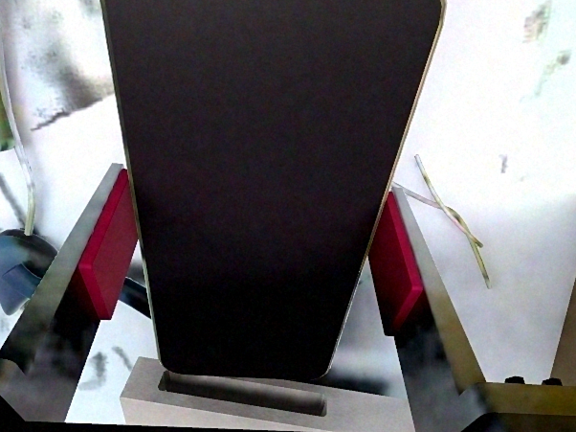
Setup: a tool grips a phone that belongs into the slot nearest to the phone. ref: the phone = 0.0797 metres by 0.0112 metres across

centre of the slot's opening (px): [243, 392]
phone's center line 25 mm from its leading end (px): [247, 337]
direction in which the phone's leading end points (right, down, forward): [-0.10, 0.74, 0.66]
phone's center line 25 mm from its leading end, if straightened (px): [248, 336]
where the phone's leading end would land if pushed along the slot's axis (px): [244, 376]
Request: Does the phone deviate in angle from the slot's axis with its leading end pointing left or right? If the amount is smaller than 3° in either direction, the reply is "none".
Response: none
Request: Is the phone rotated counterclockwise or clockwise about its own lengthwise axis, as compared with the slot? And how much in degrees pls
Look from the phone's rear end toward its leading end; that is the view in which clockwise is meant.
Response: 7° counterclockwise
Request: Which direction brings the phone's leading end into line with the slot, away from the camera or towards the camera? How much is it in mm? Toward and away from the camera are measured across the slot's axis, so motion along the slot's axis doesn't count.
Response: 9.0 mm towards
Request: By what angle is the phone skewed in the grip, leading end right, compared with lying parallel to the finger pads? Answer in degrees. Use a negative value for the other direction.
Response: 0
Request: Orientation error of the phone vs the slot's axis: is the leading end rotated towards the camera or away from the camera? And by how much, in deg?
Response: 1° away
